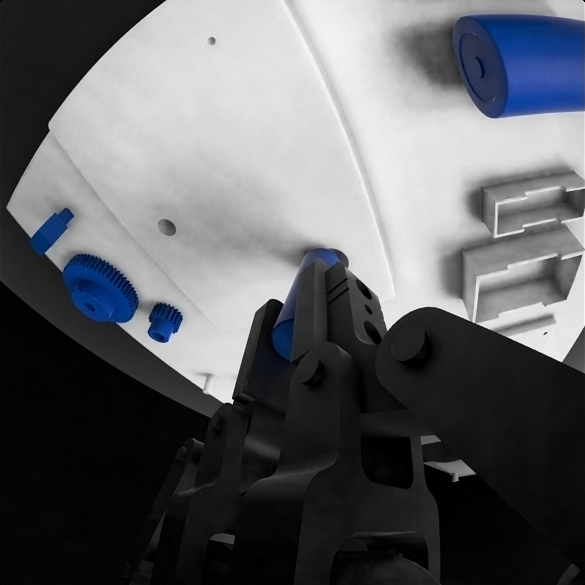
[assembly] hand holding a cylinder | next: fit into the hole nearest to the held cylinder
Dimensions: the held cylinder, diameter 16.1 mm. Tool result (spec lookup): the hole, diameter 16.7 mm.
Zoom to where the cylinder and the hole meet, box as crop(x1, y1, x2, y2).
crop(290, 210, 400, 320)
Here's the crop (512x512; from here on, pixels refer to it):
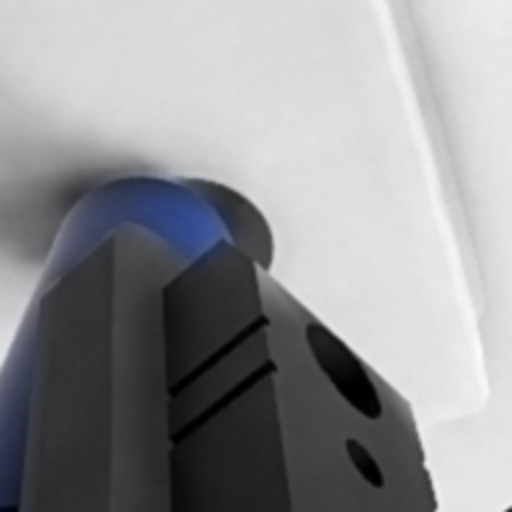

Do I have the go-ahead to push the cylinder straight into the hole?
Not yet. Swing the cylinder's back end 5.0 degrees right and 16.6 degrees away from the camera, pivoting on its leading end. Move the cylinder 3.1 mm right and 1.8 mm away from the camera. Then slide it straight in.
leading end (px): (145, 258)
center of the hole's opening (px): (180, 250)
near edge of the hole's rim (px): (184, 178)
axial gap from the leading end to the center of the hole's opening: 3.4 mm
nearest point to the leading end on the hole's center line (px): (179, 275)
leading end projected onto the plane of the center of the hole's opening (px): (146, 233)
